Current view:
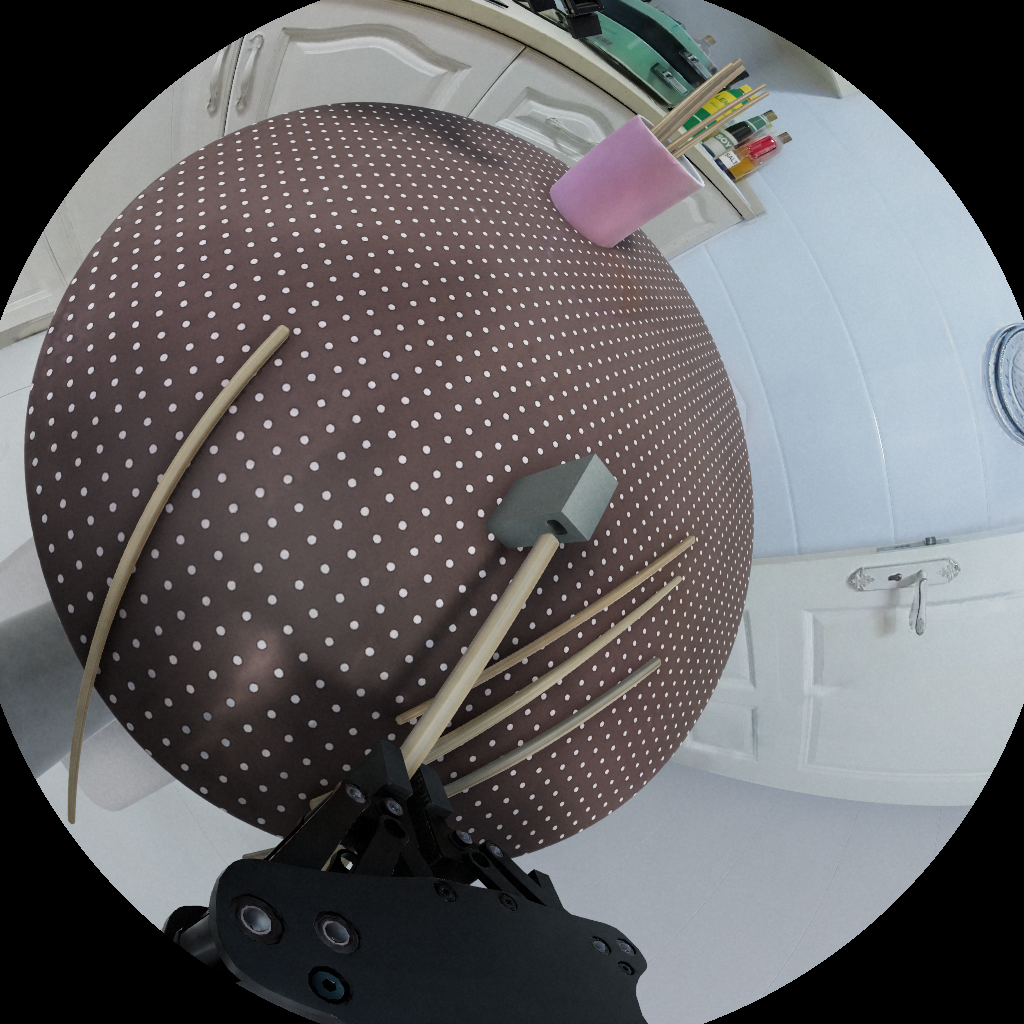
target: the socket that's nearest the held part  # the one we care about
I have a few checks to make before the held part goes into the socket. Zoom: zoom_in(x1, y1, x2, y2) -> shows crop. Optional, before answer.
zoom_in(490, 510, 610, 630)
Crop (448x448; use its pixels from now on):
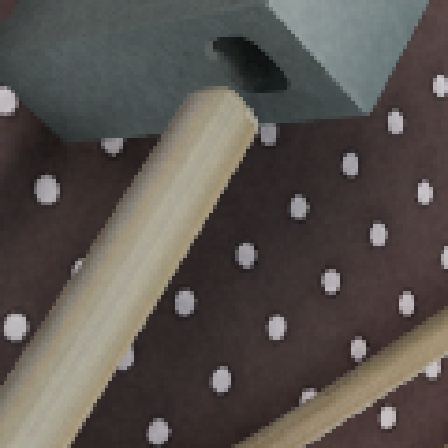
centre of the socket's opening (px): (245, 65)
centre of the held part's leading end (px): (228, 103)
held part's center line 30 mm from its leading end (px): (75, 352)
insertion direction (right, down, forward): [0.50, -0.73, 0.46]
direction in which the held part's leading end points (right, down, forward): [0.49, -0.67, 0.56]
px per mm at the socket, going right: 10.0
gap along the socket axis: 0.0063 m
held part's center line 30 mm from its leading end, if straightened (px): (70, 364)
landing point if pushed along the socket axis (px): (257, 54)
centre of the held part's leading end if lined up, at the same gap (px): (216, 113)
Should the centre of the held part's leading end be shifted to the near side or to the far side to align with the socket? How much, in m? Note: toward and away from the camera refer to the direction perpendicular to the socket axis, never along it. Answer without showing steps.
far side, 0.0032 m
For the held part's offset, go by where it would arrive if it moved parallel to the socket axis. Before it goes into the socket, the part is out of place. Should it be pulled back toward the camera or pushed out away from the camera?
Pushed out
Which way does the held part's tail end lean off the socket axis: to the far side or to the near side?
near side
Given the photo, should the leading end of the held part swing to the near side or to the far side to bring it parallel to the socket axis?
near side
